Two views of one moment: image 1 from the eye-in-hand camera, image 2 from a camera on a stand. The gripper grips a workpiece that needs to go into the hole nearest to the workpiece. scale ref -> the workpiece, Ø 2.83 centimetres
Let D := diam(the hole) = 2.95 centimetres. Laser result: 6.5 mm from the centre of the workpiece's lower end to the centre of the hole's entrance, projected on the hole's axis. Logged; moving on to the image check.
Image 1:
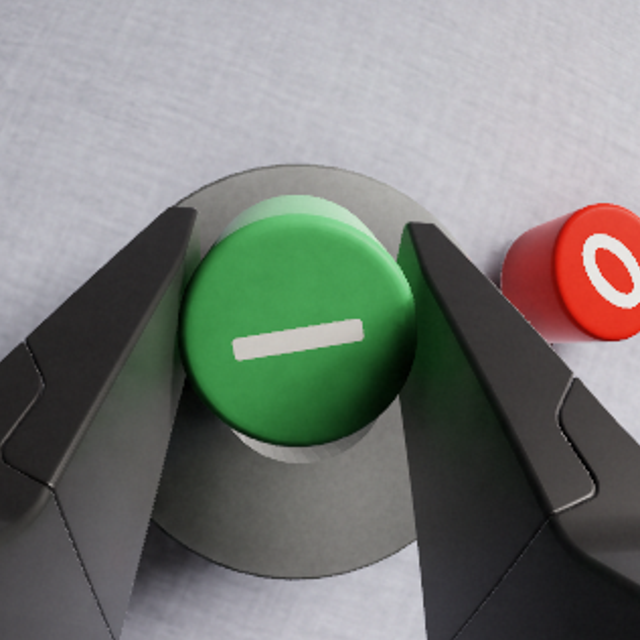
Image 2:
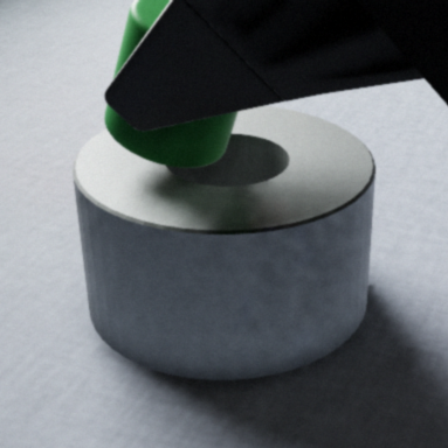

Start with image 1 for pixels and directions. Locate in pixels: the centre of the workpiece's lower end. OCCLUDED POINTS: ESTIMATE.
x=296, y=285
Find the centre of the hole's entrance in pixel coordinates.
x=302, y=374
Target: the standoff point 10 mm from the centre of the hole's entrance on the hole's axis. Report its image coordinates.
x=309, y=377
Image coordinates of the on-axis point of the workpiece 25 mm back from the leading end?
x=297, y=329
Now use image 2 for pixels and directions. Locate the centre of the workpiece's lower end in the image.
x=165, y=134
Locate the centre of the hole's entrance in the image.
x=227, y=158
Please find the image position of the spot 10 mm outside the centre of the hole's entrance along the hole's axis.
x=226, y=119
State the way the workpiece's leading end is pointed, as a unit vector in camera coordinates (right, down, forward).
[-0.36, 0.76, 0.53]
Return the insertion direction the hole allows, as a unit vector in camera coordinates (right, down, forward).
[-0.06, 0.86, 0.51]
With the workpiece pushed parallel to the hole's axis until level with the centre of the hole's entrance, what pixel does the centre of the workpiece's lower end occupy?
x=167, y=159
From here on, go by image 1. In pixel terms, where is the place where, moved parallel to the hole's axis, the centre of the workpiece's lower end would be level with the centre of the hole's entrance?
x=292, y=288
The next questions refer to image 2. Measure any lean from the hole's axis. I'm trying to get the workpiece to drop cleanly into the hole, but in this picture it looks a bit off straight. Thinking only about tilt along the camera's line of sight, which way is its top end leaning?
Toward the camera
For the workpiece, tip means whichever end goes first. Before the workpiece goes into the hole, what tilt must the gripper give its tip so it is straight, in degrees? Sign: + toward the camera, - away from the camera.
+7°
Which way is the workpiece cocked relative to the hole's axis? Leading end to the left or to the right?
Left
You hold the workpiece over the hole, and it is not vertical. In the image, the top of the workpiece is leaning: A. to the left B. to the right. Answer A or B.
B
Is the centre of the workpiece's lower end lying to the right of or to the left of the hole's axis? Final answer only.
Left
